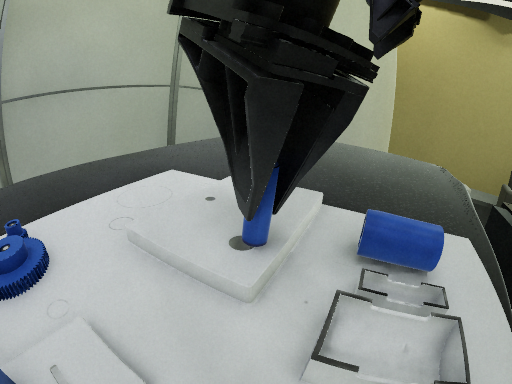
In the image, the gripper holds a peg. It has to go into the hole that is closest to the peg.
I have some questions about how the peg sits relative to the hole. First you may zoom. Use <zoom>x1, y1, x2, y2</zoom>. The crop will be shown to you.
<zoom>200, 170, 300, 270</zoom>
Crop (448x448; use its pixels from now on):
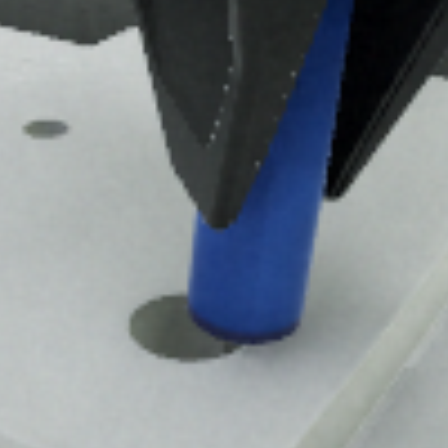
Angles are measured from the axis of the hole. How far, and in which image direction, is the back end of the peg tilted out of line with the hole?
3° to the right
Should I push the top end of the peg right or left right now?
Left
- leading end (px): (244, 311)
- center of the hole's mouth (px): (189, 325)
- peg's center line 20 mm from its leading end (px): (260, 185)
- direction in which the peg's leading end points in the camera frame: [-0.10, 0.90, 0.42]
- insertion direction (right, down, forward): [-0.05, 0.93, 0.36]
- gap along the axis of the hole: 2 mm
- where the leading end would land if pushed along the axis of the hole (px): (243, 323)
